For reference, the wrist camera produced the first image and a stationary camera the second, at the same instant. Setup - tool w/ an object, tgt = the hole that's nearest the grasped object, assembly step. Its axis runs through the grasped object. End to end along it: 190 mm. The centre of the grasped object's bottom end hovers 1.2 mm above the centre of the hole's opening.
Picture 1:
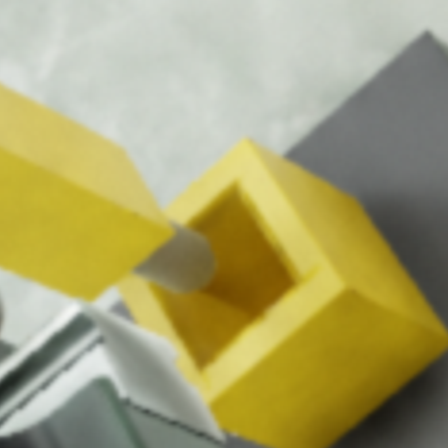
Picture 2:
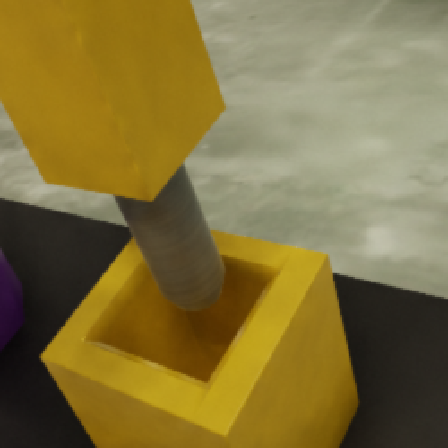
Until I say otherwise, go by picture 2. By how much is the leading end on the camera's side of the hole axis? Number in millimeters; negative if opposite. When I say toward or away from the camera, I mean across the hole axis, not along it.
+0.4
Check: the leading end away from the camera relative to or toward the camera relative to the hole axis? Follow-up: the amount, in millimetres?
toward, 0.4 mm
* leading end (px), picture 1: (197, 267)
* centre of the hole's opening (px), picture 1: (218, 274)
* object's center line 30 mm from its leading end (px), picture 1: (71, 208)
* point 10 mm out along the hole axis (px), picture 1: (177, 254)
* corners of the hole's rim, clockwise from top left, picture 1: (141, 267), (236, 183), (300, 282), (201, 368)
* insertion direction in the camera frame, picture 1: [0.61, 0.32, 0.73]
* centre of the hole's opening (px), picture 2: (179, 305)
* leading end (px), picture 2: (198, 293)
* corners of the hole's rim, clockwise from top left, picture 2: (158, 243), (275, 271), (207, 384), (86, 338)
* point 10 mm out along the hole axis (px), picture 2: (155, 246)
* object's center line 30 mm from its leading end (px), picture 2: (105, 81)
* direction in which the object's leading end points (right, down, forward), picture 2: [0.40, 0.74, 0.54]
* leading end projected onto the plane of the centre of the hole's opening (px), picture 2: (201, 300)
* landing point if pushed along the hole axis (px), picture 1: (202, 270)
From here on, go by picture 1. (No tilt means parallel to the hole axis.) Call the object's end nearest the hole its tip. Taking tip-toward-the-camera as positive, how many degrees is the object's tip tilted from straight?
-2 degrees
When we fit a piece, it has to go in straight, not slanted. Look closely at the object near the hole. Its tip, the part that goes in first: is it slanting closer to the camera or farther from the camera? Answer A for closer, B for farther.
B
